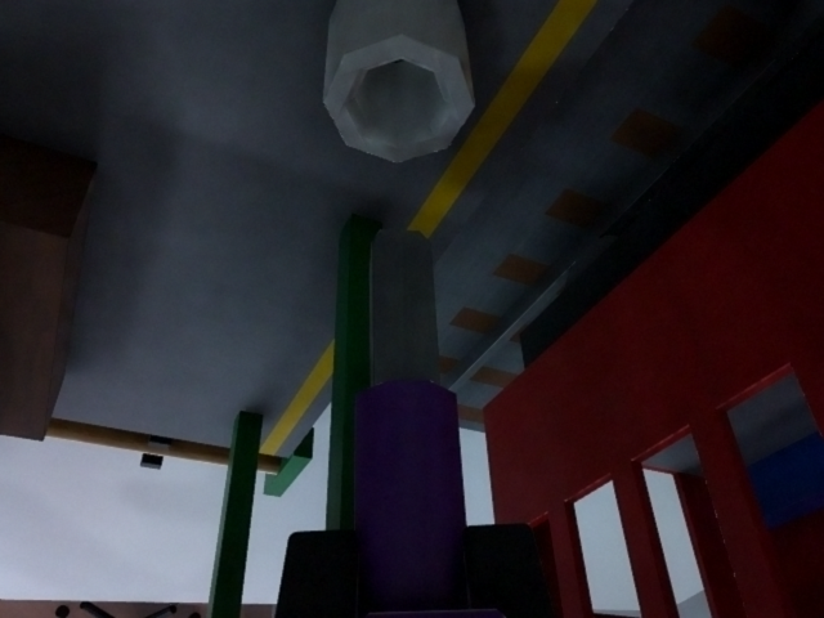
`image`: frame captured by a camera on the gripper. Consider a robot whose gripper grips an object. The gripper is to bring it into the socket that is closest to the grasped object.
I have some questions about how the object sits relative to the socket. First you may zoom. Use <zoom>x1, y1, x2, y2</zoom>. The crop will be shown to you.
<zoom>150, 60, 600, 510</zoom>
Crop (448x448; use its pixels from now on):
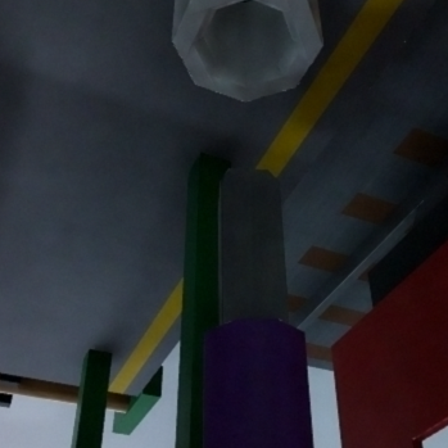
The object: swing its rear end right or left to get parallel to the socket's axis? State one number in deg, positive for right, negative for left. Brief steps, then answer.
Leading end at [247, 180]
30 mm back along its center line: [255, 385]
If it were straight, that would be at [251, 373]
The difference has a component of 3.0 px right
At about 8.64 px/mm, that's 3.0 / 8.64 = 0.3 mm
Its rear end leans asin(0.3 / 30) = 1° that way, so its leading end points left
Final answer: -1
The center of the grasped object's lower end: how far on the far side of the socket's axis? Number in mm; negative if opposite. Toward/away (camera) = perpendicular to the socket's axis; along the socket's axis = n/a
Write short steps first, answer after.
Leading end at [247, 180], socket at [248, 44]
Gap along the axis ≈ 24.4 mm
Pushed straight in, it lands at [244, 69]
Its miss has a component of 25.4 px to the far side
Scale that way ≈ 5.21 px/mm
Offset = 25.4 / 5.21 = 4.9 mm
Final answer: 4.9
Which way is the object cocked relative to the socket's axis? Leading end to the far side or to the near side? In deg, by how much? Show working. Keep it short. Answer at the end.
Leading end at [247, 180]
30 mm back along its center line: [255, 385]
If it were straight, that would be at [251, 373]
The difference has a component of 13.6 px to the far side
At about 3.94 px/mm, that's 13.6 / 3.94 = 3.5 mm
Its rear end leans asin(3.5 / 30) = 7° that way, so its leading end points to the near side
Final answer: 7° to the near side
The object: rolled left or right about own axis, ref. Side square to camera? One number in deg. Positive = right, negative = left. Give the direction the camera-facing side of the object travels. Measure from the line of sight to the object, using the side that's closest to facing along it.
6
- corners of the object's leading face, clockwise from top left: [224, 164], [274, 165], [269, 194], [222, 193]
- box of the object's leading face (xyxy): [222, 164, 274, 194]
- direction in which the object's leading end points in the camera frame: [-0.04, -0.86, 0.51]
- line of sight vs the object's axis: 54°
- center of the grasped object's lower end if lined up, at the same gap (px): [251, 155]
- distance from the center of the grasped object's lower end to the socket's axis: 4.9 mm
